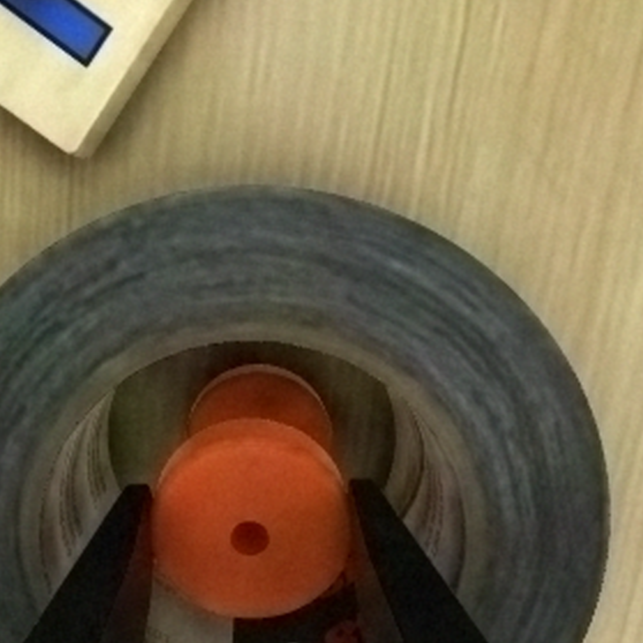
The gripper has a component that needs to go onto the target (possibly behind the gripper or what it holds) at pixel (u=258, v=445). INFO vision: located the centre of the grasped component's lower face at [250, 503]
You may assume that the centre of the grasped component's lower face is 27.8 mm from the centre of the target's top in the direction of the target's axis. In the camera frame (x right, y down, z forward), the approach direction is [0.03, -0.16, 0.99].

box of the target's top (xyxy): [185, 375, 332, 514]
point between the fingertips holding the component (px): [242, 496]
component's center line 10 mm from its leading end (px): [250, 534]
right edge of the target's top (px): [334, 445]
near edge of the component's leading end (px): [248, 415]
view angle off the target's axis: 24 degrees
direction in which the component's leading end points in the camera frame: [0.03, -0.22, 0.98]
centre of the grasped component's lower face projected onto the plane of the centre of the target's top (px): [250, 445]
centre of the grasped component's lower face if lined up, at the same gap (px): [261, 504]
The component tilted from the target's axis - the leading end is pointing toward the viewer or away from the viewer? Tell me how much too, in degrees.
toward, 3 degrees
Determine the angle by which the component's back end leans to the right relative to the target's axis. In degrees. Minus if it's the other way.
0
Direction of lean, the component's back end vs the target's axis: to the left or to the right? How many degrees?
0 degrees
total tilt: 3 degrees
